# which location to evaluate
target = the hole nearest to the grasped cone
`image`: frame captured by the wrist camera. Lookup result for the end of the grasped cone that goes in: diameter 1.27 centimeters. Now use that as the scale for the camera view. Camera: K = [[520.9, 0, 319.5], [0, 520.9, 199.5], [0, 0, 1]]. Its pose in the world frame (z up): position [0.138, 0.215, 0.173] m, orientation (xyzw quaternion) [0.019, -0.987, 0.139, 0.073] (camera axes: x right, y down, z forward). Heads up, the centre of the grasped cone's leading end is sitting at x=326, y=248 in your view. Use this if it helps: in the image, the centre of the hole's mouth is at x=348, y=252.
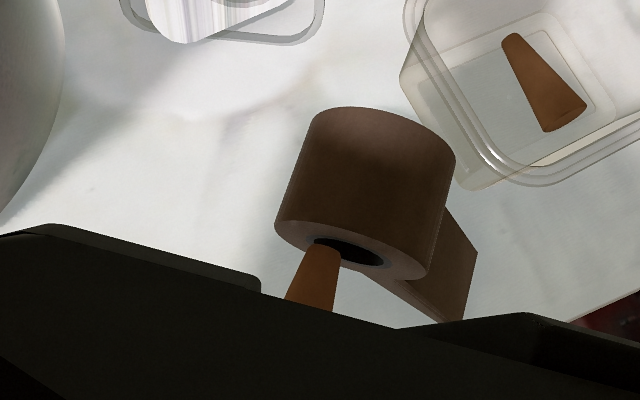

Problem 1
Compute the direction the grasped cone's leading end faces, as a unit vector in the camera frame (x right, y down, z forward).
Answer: [0.30, -0.89, 0.34]

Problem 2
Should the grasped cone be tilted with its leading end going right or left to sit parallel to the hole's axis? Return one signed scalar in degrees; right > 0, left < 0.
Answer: 1

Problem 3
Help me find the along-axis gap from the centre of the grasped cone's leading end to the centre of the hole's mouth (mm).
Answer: 2

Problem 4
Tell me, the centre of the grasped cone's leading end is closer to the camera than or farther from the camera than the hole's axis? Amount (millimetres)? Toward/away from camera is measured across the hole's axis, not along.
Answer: 5 mm closer

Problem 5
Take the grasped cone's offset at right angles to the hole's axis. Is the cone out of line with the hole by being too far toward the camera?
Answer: Yes

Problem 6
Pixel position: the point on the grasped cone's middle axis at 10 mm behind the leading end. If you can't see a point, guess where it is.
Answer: x=312, y=291

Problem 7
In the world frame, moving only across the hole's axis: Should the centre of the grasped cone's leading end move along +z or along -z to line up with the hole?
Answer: -z

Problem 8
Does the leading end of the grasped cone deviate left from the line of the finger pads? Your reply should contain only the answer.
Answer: no

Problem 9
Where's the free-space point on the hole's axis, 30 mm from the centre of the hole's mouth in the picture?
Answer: x=307, y=383

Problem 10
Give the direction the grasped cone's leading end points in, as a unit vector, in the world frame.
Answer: [-0.29, -0.96, -0.03]

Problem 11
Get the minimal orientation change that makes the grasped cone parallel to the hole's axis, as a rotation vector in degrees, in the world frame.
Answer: [-2, 1, 0]

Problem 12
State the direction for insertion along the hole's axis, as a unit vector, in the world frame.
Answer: [-0.29, -0.96, 0.00]

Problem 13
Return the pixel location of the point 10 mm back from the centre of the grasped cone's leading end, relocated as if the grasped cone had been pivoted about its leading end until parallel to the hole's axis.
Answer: x=311, y=291

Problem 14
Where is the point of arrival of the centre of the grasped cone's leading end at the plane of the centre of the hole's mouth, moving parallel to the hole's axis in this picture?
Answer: x=328, y=240

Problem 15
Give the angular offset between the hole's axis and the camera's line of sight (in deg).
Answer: 77
